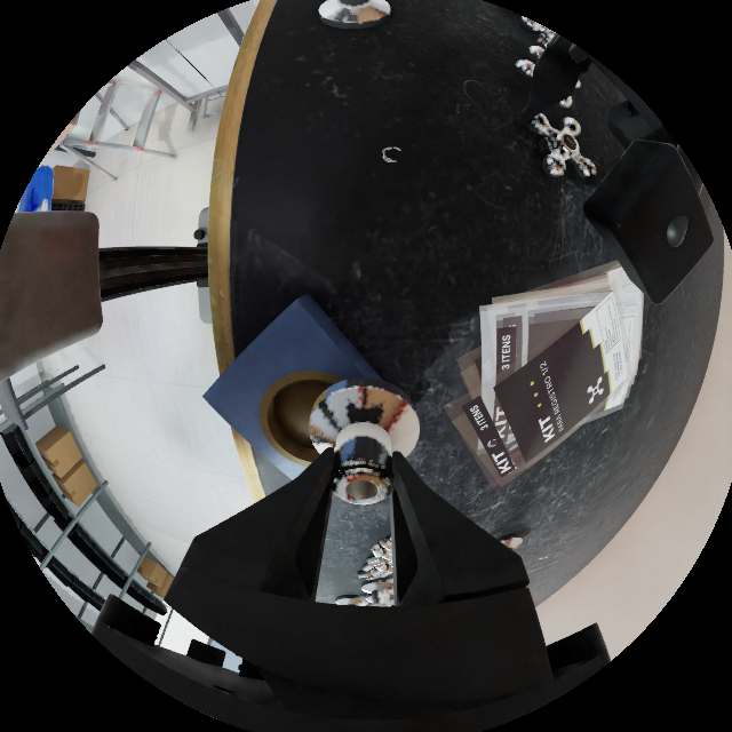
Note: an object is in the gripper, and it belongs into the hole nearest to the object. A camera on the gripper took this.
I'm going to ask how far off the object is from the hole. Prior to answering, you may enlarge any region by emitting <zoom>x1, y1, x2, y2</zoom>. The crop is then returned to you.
<zoom>220, 250, 520, 550</zoom>
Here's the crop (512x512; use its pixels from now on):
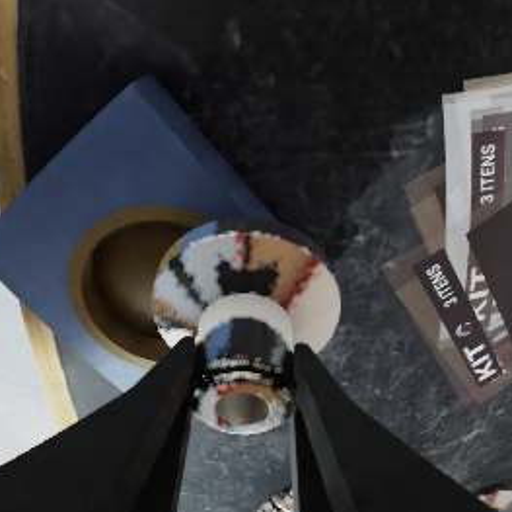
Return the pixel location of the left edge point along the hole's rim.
(80, 283)
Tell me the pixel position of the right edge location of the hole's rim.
(247, 312)
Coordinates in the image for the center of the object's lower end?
(246, 297)
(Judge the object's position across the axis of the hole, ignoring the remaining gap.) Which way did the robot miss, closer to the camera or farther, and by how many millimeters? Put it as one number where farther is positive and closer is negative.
-18.7 mm
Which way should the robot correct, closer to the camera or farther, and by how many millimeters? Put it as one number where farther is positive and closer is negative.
+18.7 mm
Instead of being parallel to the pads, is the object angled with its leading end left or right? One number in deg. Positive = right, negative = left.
-0.8
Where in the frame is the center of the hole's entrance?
(162, 299)
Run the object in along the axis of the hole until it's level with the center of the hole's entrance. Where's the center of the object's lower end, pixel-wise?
(246, 267)
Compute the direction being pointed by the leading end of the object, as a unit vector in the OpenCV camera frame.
[0.02, -0.44, 0.90]
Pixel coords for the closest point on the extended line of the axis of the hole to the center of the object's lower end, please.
(153, 330)
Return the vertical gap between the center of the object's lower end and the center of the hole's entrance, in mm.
18.7
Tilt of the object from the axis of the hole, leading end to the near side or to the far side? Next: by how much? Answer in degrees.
5.0 degrees to the near side
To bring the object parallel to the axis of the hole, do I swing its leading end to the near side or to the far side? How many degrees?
5.0 degrees to the far side
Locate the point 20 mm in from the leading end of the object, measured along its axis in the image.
(244, 343)
